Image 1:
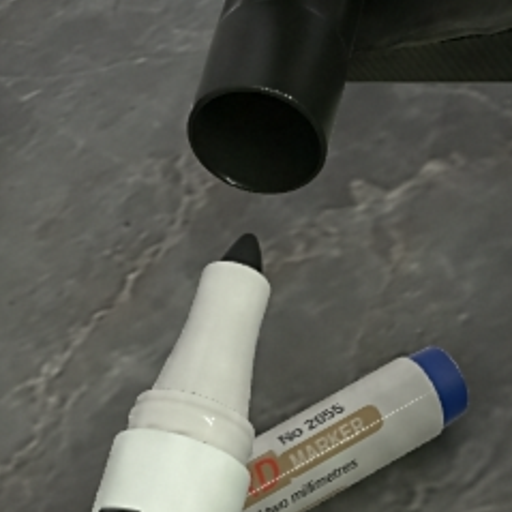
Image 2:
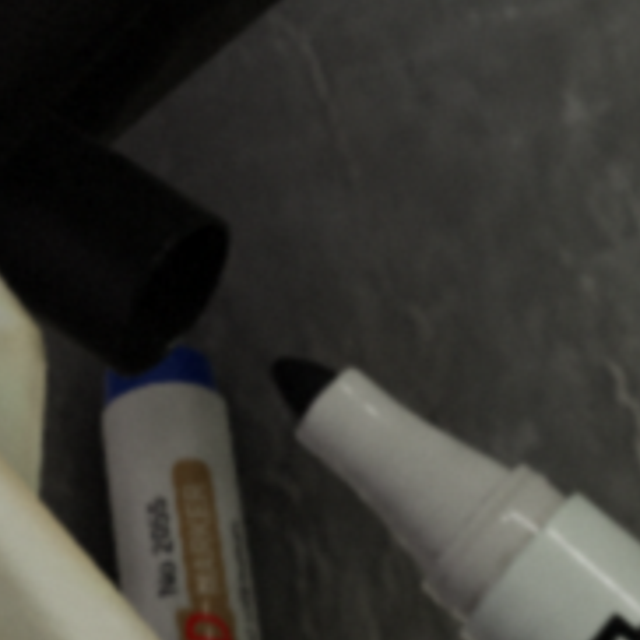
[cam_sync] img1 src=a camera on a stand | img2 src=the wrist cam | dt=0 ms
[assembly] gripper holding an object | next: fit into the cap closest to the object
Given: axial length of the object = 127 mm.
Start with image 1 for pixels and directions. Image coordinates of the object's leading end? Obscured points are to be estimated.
(251, 234)
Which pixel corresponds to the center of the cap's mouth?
(255, 143)
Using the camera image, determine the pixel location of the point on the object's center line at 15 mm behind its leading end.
(208, 375)
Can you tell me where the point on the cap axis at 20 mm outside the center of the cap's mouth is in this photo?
(208, 316)
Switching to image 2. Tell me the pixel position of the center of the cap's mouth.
(173, 298)
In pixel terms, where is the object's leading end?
(274, 361)
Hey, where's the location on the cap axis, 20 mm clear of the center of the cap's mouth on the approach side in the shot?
(391, 440)
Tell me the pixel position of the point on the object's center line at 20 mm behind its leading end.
(479, 530)
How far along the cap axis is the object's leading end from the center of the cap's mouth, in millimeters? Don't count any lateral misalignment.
8.3 mm
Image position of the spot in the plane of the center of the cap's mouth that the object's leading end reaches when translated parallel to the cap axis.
(187, 304)
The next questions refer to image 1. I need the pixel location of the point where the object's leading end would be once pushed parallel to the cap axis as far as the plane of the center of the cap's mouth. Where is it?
(269, 165)
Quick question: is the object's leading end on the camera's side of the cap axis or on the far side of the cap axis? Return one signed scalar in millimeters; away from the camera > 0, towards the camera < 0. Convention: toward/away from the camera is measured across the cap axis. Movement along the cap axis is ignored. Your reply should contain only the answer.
2.3
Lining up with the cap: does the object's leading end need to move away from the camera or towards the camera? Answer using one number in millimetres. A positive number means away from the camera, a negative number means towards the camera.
-2.3
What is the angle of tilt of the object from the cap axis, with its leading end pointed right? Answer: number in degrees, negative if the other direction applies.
2
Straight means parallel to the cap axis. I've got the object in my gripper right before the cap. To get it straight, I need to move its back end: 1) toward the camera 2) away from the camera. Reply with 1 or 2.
1
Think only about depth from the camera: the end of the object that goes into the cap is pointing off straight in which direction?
Toward the camera
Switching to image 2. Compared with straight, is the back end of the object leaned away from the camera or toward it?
Away from the camera
